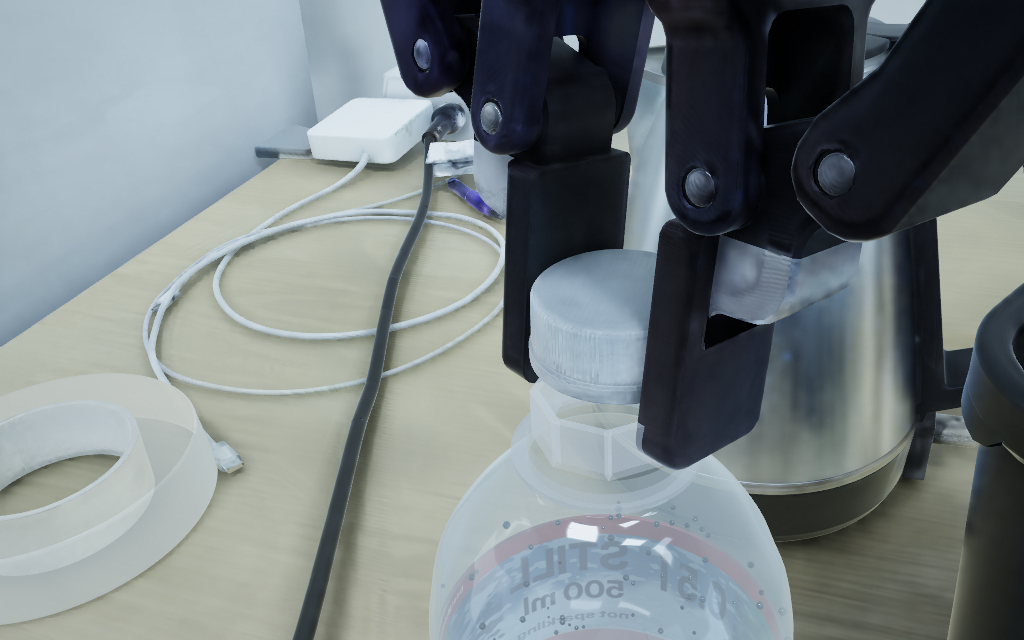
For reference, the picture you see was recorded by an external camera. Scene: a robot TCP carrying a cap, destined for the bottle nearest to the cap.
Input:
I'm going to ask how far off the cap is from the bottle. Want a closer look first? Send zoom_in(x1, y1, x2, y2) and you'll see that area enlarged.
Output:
zoom_in(480, 210, 750, 480)
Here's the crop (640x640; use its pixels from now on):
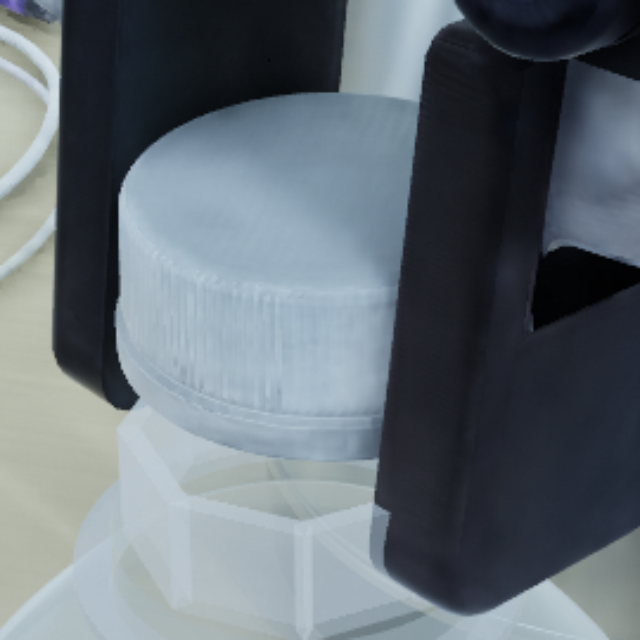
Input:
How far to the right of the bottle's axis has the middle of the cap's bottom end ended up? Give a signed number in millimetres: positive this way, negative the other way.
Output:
2.2
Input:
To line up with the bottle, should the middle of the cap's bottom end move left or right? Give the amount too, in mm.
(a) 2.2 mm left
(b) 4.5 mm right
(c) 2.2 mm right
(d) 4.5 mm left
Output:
a
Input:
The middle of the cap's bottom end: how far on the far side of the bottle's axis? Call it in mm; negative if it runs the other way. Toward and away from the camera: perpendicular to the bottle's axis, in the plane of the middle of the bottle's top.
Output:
7.3
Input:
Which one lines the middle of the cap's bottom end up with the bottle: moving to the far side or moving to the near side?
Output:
near side
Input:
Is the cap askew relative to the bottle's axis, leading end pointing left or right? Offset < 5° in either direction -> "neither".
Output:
neither
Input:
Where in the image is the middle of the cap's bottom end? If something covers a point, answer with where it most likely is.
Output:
[329, 338]
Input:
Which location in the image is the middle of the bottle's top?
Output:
[296, 424]
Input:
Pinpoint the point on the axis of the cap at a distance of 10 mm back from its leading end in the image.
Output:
[328, 209]
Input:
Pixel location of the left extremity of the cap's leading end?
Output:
[117, 340]
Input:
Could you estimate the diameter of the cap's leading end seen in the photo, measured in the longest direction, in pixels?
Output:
427 px
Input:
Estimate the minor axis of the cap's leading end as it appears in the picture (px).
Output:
231 px
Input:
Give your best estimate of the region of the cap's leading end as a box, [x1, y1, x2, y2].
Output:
[117, 232, 544, 464]
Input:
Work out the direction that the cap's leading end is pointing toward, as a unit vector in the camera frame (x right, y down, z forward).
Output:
[0.07, 0.86, 0.51]
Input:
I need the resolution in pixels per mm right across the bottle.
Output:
15.4
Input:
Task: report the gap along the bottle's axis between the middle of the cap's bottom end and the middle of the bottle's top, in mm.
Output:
2.0 mm
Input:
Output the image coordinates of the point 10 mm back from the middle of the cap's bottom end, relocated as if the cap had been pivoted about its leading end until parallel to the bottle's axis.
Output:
[329, 209]
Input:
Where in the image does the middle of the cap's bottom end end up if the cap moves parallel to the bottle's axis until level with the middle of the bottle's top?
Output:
[329, 363]
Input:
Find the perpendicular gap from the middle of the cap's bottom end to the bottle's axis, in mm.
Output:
7.6 mm
